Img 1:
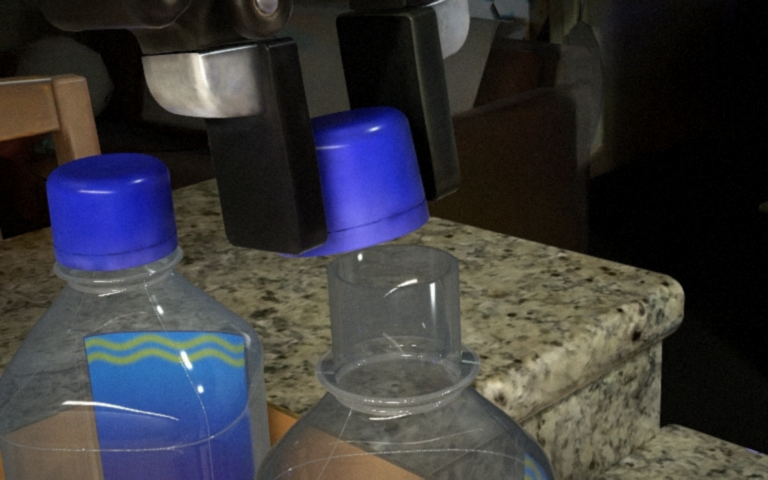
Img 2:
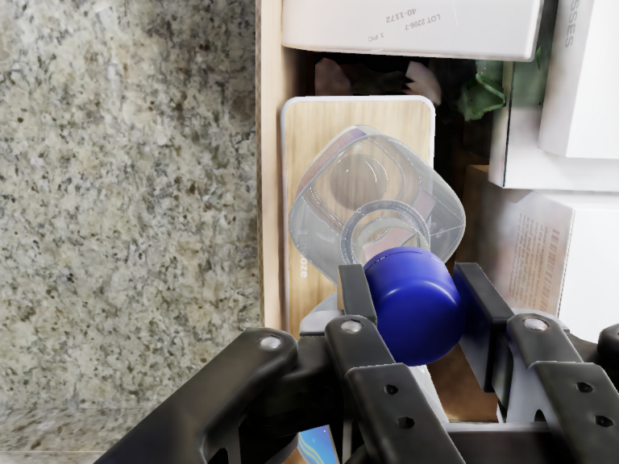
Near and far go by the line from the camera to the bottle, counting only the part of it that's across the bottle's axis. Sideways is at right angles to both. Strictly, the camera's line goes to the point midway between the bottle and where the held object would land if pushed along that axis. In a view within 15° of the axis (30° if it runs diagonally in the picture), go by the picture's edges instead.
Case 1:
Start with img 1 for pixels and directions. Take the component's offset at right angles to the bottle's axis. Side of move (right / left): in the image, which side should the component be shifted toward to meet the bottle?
Right
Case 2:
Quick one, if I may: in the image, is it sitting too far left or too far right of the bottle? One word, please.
left
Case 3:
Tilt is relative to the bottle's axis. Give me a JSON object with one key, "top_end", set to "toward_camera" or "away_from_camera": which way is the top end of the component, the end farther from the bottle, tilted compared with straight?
{"top_end": "away_from_camera"}
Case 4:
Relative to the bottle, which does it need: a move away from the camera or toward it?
toward
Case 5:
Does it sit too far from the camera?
Yes.
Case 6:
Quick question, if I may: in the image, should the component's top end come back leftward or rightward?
It should come back 8.9° rightward.
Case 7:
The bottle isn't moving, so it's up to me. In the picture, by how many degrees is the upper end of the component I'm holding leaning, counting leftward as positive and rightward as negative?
8.9°
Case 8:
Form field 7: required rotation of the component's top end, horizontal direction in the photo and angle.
Right, 8.9°
